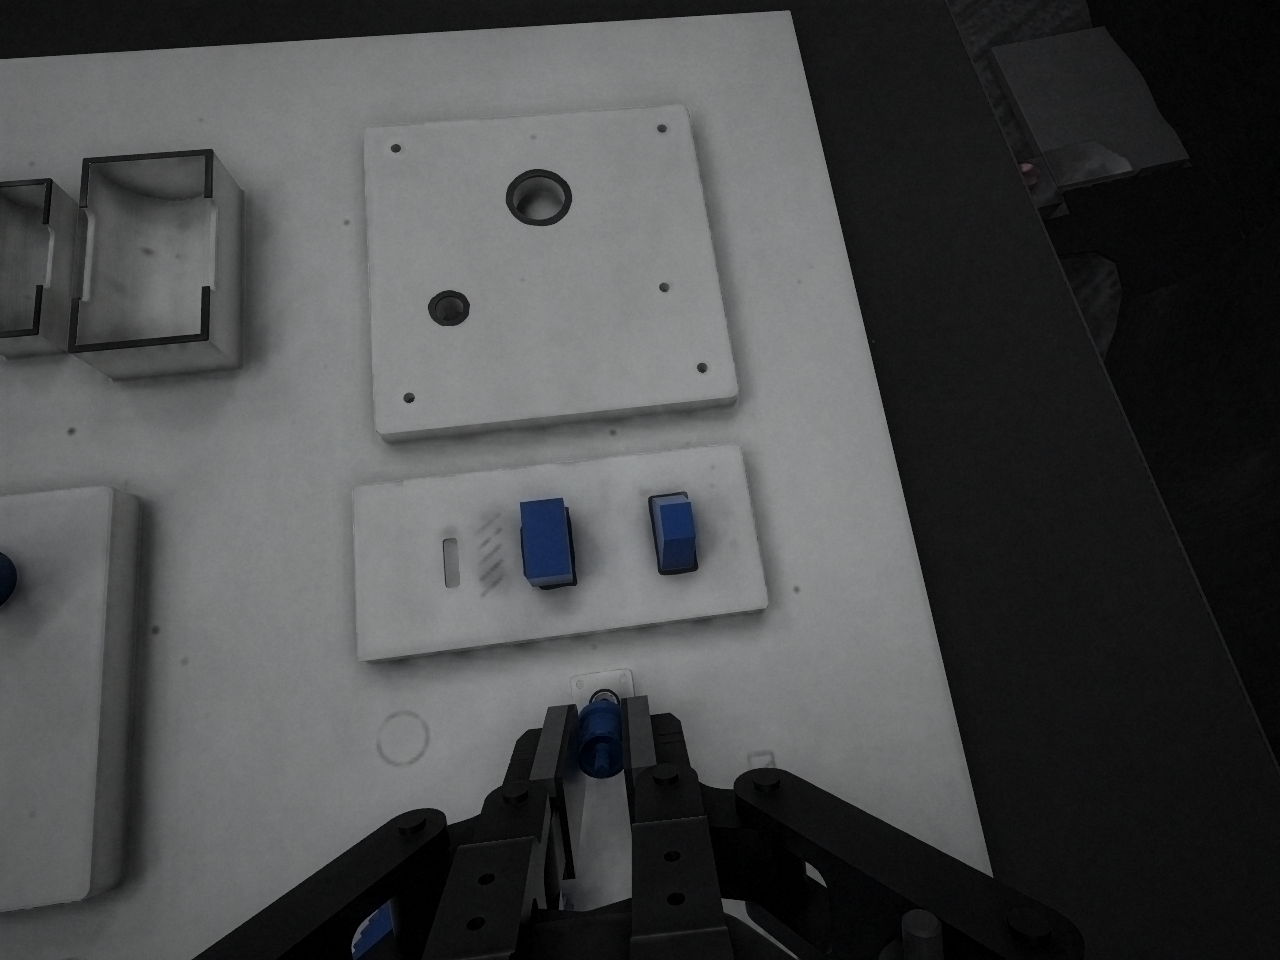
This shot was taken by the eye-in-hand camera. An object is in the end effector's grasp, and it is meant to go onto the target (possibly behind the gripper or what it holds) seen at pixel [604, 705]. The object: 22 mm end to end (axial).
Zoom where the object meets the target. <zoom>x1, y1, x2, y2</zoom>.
<zoom>510, 660, 630, 780</zoom>
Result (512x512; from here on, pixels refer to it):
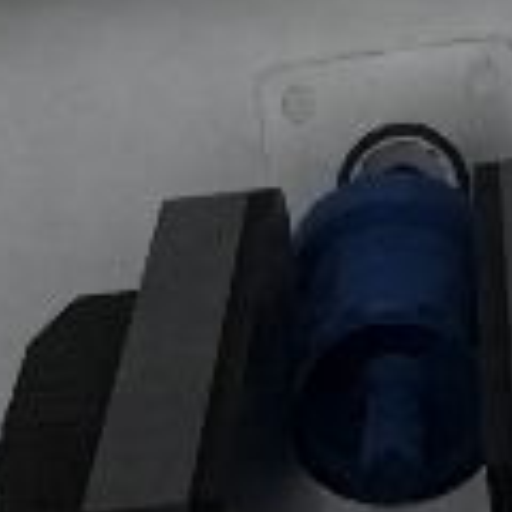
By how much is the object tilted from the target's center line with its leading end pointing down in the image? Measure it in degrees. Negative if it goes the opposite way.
-26
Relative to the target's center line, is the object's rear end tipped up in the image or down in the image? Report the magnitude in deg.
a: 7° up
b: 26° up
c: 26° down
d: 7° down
c
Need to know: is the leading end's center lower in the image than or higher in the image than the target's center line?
Lower
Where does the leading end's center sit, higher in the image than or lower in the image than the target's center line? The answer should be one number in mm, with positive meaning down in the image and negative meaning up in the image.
4
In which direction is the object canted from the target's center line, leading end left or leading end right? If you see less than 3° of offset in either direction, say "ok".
ok
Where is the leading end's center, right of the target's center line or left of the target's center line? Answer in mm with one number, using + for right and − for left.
0
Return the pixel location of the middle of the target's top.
(403, 193)
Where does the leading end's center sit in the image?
(395, 273)
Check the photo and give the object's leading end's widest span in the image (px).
228
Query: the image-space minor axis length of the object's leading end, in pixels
209
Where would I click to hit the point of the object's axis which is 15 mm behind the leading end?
(393, 412)
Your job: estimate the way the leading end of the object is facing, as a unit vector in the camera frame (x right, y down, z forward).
[-0.04, -0.18, 0.98]
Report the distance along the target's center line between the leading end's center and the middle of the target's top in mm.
Can't tell exactly when looking along the axis: roughly 0 to 8 mm. A side view would settle it.
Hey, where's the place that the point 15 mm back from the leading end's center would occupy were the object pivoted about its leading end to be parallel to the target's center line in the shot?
(395, 287)
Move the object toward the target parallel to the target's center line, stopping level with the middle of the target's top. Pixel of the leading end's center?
(395, 269)
